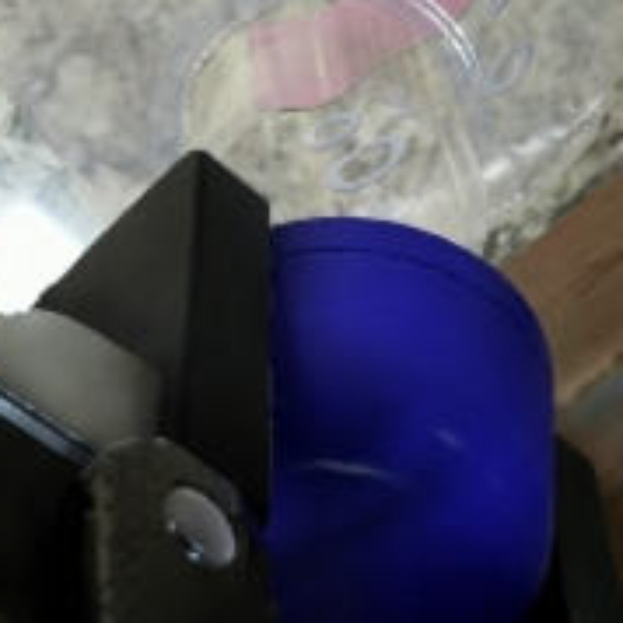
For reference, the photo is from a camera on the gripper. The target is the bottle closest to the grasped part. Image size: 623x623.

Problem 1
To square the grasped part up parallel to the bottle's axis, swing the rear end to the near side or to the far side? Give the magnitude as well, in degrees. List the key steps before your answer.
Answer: Leading end at (352, 373)
20 mm back along its center line: (332, 571)
If it were straight, that would be at (377, 519)
The difference has a component of 50.7 px to the far side
At about 12.71 px/mm, that's 50.7 / 12.71 = 4.0 mm
Its rear end leans asin(4.0 / 20) = 12° that way, so its leading end points to the near side
So: Near side, 12°

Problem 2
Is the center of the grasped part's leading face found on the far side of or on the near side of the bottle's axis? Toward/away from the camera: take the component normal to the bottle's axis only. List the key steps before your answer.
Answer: Leading end at (352, 373), bottle at (335, 220)
Gap along the axis ≈ 11.9 mm
Pushed straight on, it lands at (340, 304)
Its miss has a component of 83.4 px to the far side
Scale that way ≈ 10.95 px/mm
Offset = 83.4 / 10.95 = 7.6 mm
So: Far side

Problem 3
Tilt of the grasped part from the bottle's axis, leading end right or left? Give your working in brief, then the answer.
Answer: Leading end at (352, 373)
20 mm back along its center line: (332, 571)
If it were straight, that would be at (377, 519)
The difference has a component of 54.0 px left
At about 14.92 px/mm, that's 54.0 / 14.92 = 3.6 mm
Its rear end leans asin(3.6 / 20) = 10° that way, so its leading end points right
So: Right
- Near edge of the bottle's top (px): (309, 76)
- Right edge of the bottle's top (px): (489, 193)
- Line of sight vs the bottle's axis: 24°
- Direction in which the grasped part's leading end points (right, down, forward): [0.11, -0.54, 0.83]
